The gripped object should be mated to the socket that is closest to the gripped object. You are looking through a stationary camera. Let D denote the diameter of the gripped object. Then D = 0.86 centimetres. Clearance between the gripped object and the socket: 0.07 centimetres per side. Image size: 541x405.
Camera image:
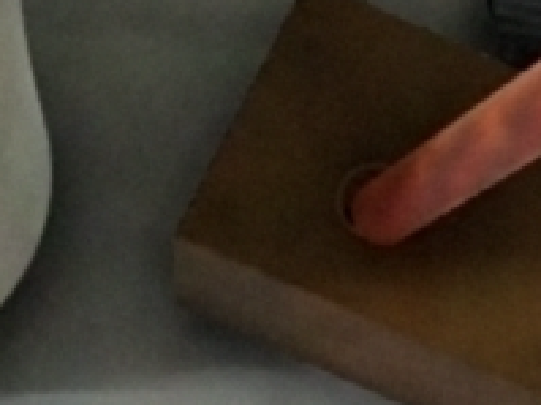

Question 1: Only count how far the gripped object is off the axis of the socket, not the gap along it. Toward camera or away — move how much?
2 mm away from the camera.

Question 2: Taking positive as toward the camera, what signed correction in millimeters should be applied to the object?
-2 mm

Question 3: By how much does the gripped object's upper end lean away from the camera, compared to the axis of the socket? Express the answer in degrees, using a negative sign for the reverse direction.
-6

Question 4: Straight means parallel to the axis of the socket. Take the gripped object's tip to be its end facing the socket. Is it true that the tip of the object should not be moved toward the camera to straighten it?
No

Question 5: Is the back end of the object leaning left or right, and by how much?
Right, 16°

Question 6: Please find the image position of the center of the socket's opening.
(378, 201)

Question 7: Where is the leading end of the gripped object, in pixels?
(380, 214)

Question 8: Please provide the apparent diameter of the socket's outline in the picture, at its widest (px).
75 px

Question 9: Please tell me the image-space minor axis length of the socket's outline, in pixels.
68 px

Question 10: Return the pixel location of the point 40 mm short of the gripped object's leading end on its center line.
(496, 137)

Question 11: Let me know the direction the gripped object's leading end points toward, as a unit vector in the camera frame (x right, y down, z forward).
[-0.42, 0.14, 0.90]

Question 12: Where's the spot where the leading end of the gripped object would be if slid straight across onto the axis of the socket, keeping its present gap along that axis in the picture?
(379, 196)

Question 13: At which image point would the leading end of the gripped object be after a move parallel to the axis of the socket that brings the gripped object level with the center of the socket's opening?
(379, 219)

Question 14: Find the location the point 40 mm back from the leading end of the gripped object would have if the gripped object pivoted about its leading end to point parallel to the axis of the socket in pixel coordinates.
(412, 78)
